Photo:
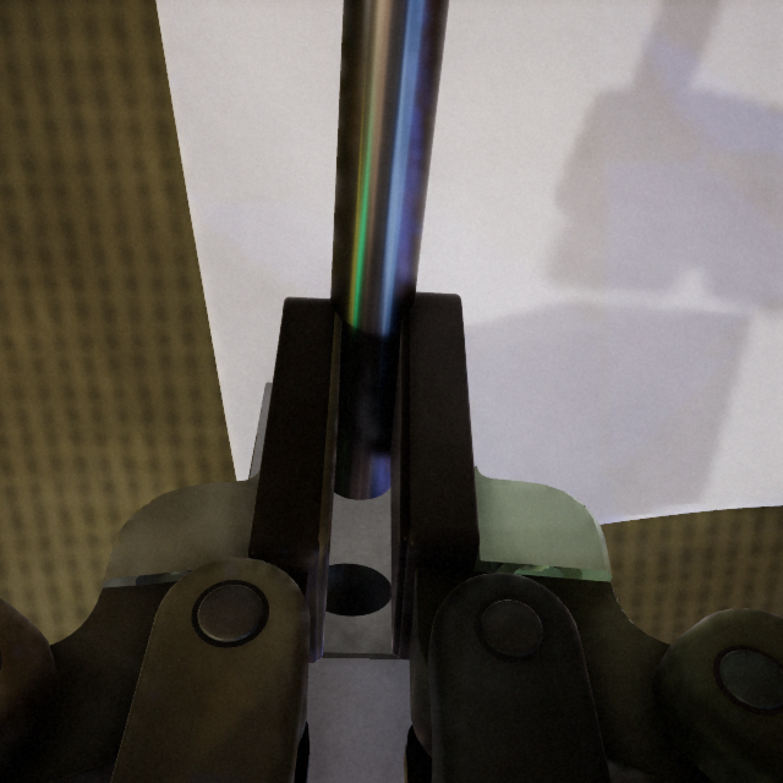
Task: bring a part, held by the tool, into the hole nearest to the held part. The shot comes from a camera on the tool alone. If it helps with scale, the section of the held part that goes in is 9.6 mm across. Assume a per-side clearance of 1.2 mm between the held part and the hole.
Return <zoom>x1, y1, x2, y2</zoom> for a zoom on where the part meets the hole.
<zoom>100, 230, 520, 650</zoom>
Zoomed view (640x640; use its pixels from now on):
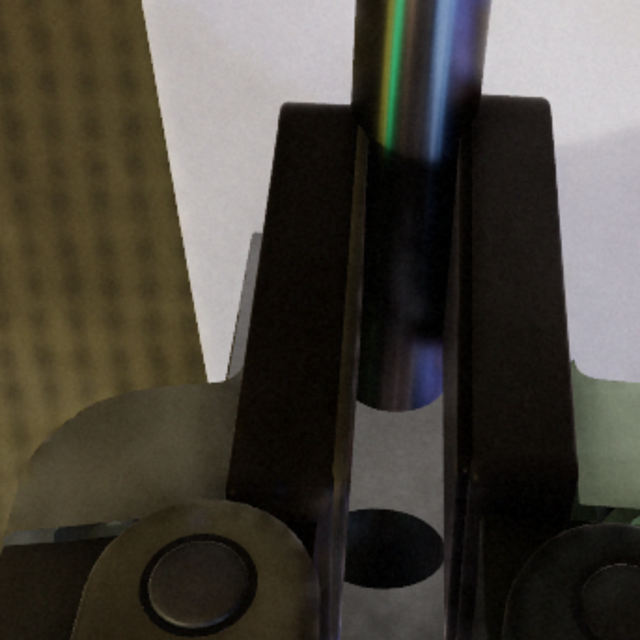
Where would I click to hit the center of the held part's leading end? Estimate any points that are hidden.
(393, 379)
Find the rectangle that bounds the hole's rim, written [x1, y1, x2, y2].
[313, 508, 445, 589]
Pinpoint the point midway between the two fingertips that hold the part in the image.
(406, 201)
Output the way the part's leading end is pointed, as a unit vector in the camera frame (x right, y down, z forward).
[-0.08, 0.78, 0.62]
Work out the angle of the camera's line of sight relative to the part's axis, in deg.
46 degrees
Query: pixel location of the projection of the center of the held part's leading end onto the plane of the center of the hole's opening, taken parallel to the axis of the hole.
(382, 523)
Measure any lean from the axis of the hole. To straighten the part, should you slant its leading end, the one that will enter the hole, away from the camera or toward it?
toward
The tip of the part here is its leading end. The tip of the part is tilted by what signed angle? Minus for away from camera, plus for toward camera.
-15°
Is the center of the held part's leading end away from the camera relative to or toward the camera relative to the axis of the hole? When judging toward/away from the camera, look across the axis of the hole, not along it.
away
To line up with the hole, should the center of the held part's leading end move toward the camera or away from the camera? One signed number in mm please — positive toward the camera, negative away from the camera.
+3.5
